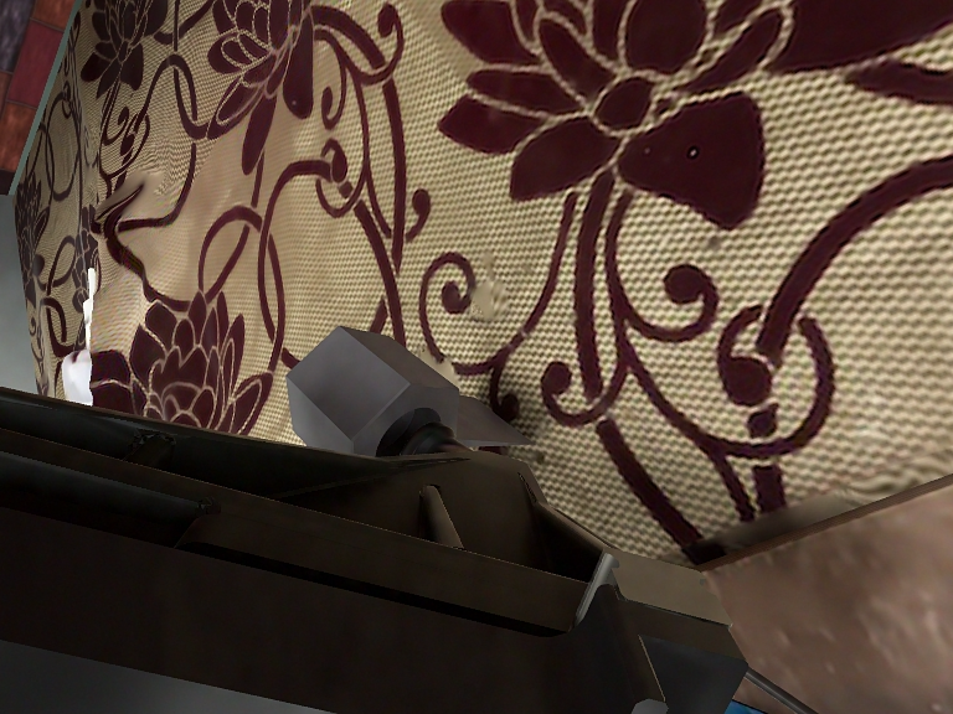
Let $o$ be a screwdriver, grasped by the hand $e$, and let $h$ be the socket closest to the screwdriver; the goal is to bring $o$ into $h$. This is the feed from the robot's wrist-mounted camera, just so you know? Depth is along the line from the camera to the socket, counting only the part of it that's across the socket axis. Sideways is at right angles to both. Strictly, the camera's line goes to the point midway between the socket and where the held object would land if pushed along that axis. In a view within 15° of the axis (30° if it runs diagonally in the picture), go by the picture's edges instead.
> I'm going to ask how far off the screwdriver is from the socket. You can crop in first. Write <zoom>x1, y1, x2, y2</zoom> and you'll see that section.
<zoom>340, 360, 490, 510</zoom>
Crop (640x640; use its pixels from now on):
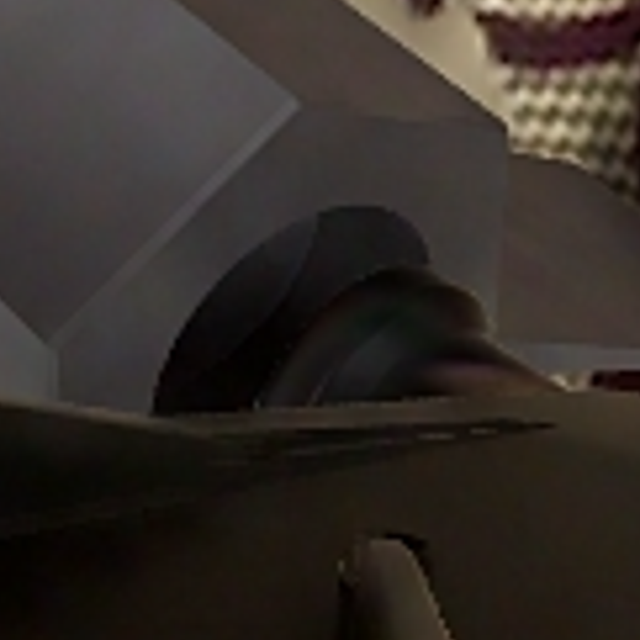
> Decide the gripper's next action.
Swing the screwdriver's tail end 7 degrees down in the image and 3 degrees towards the camera, pivoting on its leading end. Then push it straight in.
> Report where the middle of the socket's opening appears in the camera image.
x=296, y=355
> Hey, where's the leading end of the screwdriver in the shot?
x=346, y=389
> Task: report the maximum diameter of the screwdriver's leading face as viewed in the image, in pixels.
296 px
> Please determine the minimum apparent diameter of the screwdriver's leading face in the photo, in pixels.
149 px
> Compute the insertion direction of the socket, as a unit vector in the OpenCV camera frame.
[-0.67, -0.46, 0.58]
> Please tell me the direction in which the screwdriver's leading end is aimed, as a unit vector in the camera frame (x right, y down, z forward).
[-0.76, -0.40, 0.51]
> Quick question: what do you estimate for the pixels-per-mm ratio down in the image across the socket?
16.5
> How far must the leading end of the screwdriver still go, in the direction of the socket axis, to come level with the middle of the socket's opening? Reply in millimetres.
4.7 mm
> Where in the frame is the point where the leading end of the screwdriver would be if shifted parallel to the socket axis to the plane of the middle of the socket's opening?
x=299, y=347
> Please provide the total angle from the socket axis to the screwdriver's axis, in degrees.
7 degrees
